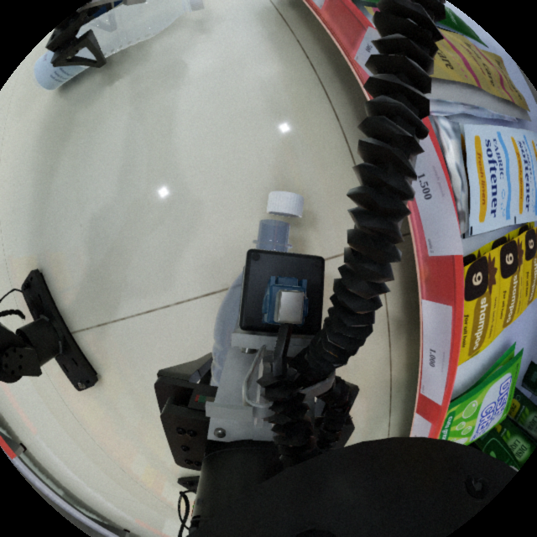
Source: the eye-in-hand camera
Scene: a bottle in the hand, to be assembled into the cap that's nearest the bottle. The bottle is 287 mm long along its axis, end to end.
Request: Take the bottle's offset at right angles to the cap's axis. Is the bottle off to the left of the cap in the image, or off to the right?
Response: It's off to the left.

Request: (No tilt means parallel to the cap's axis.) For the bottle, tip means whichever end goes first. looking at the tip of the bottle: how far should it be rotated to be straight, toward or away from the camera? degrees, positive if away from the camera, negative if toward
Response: -9°
